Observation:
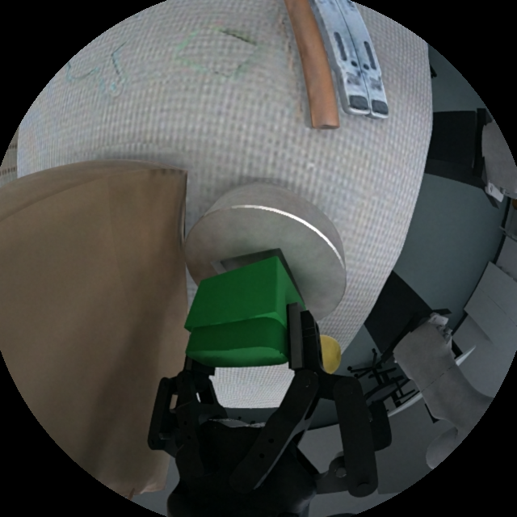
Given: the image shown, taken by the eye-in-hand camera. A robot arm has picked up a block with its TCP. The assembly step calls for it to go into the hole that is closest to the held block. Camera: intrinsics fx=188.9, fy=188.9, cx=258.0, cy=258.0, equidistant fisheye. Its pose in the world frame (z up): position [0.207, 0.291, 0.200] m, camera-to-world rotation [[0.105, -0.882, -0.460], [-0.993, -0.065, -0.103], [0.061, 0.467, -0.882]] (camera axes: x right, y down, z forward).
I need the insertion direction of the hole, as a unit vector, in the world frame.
[0.27, -0.30, -0.92]
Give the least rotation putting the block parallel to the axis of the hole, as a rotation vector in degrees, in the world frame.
[-10, -2, -2]
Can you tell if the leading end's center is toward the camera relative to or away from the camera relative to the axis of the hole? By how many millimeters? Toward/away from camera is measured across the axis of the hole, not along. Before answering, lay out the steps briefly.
Leading end at (255, 296), hole at (258, 284)
Gap along the axis ≈ 14.6 mm
Pushed straight in, it lands at (260, 282)
Its miss has a component of 2.6 px toward the camera
Scale that way ≈ 0.76 px/mm
Offset = 2.6 / 0.76 = 3.4 mm
Answer: toward, 3.4 mm
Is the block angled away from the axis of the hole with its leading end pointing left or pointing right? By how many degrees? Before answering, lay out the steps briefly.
Leading end at (255, 296)
50 mm back along its center line: (248, 359)
If it were straight, that would be at (233, 356)
The difference has a component of 14.4 px right
At about 1.61 px/mm, that's 14.4 / 1.61 = 8.9 mm
Its rear end leans asin(8.9 / 50) = 10° that way, so its leading end points left
Answer: left, 10 degrees
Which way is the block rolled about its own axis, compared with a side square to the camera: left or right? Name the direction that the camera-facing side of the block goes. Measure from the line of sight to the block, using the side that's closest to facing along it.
left
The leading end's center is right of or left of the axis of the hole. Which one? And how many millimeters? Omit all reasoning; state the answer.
right, 1.2 mm
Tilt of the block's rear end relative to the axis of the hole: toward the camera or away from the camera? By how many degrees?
toward, 4 degrees
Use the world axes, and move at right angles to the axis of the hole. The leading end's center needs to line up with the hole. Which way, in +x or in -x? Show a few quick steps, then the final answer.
Move right ≈ -1.2 mm, along [-0.17, -0.95, 0.26]
Move away from the camera ≈ 3.5 mm, along [-0.95, 0.09, -0.31]
x: -1.2 × -0.17 + 3.5 × -0.95 = -3.1 mm
Answer: -x
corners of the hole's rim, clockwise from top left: (209, 262), (280, 247), (305, 304), (244, 308)
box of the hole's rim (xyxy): [209, 247, 305, 308]
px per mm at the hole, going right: 1.2
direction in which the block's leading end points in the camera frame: [0.08, -0.65, 0.75]
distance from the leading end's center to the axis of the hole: 3.7 mm
